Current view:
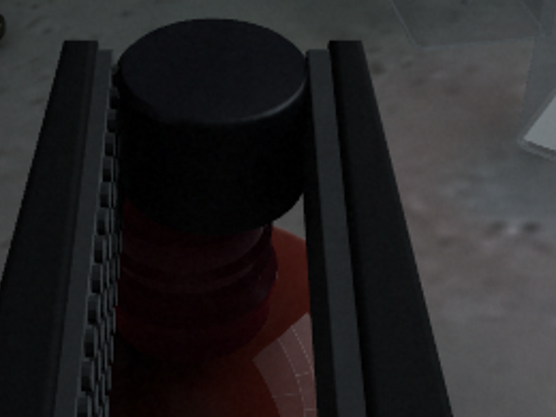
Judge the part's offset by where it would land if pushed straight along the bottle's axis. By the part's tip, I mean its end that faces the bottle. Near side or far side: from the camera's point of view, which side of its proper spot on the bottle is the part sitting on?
Far side
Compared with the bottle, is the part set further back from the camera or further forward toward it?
Further back
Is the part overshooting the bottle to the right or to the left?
right
